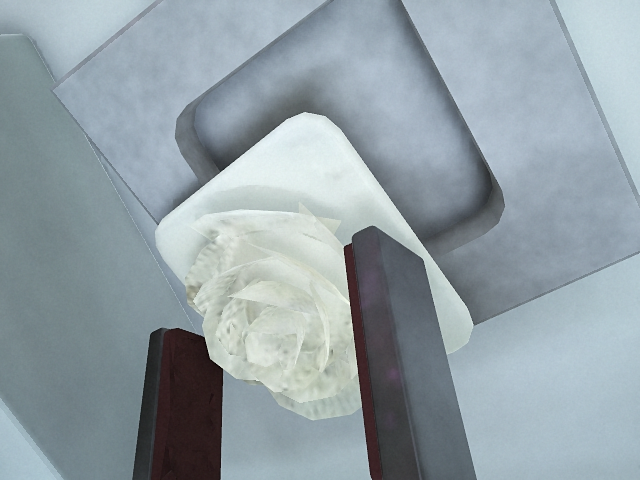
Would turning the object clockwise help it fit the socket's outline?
Yes.
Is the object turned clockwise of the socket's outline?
No.
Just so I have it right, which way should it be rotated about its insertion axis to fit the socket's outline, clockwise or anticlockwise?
Clockwise
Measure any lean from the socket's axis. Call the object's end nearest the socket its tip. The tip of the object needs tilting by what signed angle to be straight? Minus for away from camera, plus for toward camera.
-9°
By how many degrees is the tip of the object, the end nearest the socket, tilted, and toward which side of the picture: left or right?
10° to the right
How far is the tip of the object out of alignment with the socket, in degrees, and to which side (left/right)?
10 degrees, right
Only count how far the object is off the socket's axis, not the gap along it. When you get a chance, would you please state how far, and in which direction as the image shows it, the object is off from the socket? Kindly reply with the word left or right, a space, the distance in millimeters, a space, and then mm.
left 0.6 mm
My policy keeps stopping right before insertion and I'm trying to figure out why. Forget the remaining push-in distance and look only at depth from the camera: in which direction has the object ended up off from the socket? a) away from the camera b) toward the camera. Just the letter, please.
a
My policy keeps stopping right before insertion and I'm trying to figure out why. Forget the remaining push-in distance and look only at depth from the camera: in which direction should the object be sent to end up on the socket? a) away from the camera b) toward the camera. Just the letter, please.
b
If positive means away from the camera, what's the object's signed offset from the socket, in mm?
+23.5 mm
